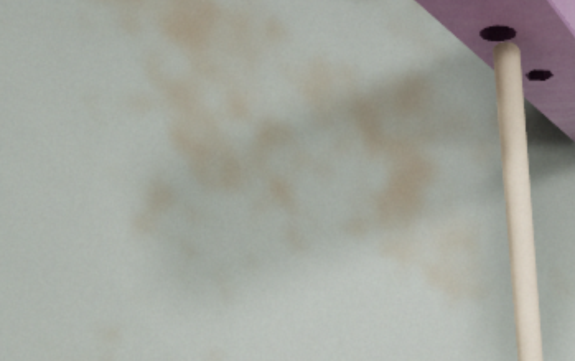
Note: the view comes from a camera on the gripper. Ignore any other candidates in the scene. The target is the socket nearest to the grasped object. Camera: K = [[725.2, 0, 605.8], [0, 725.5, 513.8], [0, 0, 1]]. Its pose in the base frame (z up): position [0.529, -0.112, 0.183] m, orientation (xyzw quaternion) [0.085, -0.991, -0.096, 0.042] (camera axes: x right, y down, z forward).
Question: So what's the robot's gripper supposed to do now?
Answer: Move the grasped object 1.0 mm to the left and 1.5 mm toward the viewer. Then push it straight in.
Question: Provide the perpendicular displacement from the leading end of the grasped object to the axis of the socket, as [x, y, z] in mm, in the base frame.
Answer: [0.9, 0.2, 1.6]
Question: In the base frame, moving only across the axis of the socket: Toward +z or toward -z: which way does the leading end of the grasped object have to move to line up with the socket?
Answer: +z
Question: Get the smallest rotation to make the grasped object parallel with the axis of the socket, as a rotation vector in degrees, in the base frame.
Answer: [-1, 0, 0]
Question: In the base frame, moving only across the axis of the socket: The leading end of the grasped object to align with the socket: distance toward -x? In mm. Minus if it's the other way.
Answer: -0.9
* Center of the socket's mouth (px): (498, 33)
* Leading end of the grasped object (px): (505, 46)
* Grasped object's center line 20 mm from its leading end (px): (519, 183)
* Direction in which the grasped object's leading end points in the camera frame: [-0.08, -0.98, -0.19]
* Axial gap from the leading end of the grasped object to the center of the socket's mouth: 1.2 mm
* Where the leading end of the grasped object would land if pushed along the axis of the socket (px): (504, 37)
